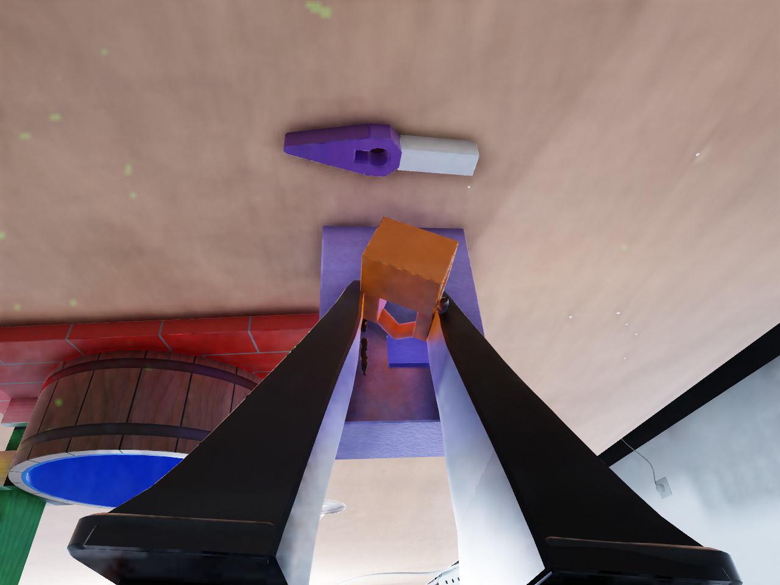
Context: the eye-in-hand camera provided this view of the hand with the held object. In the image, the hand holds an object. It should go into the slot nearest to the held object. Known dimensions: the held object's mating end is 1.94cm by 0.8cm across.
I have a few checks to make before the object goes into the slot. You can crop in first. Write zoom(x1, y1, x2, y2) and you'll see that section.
zoom(300, 200, 510, 410)
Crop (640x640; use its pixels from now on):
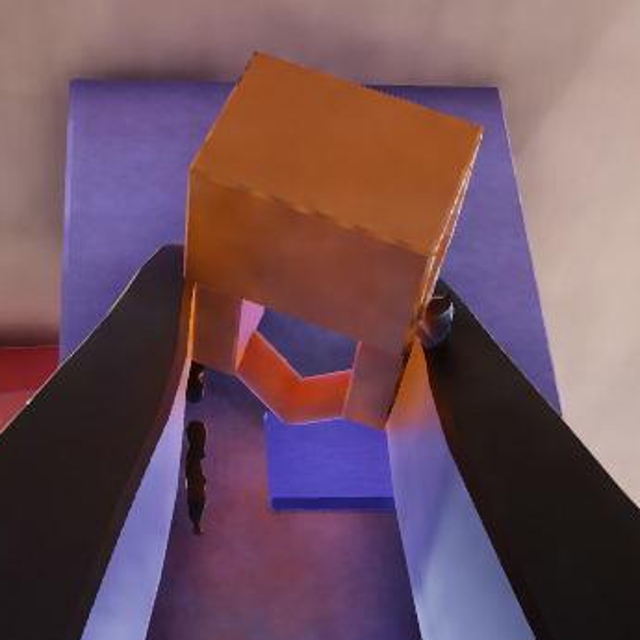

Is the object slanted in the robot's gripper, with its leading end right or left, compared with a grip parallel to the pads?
Left

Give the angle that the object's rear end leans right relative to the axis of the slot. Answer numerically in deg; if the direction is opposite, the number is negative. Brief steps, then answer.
Leading end at (293, 412)
30 mm back along its center line: (325, 225)
If it were straight, that would be at (328, 225)
The difference has a component of 2.6 px left
At about 12.2 px/mm, that's 2.6 / 12.2 = 0.2 mm
Its rear end leans asin(0.2 / 30) = 0° that way
Answer: 0

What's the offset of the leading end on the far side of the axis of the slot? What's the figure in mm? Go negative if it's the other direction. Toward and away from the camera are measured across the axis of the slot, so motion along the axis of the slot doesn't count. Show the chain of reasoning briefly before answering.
Leading end at (293, 412), slot at (378, 459)
Gap along the axis ≈ 4.3 mm
Pushed straight in, it lands at (289, 433)
Its miss has a component of 3.1 px to the far side
Scale that way ≈ 8.62 px/mm
Offset = 3.1 / 8.62 = 0.4 mm
Answer: 0.4

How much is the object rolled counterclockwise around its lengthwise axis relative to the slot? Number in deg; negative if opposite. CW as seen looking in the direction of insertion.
-24

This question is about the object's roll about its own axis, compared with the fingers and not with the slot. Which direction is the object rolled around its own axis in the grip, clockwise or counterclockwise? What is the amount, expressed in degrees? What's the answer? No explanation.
19° clockwise
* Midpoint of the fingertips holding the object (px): (300, 302)
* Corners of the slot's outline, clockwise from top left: (264, 411), (481, 410), (496, 508), (269, 511)
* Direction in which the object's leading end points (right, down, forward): [-0.08, 0.58, 0.81]
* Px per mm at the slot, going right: 10.0
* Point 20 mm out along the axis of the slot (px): (411, 351)
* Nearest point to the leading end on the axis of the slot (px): (384, 438)
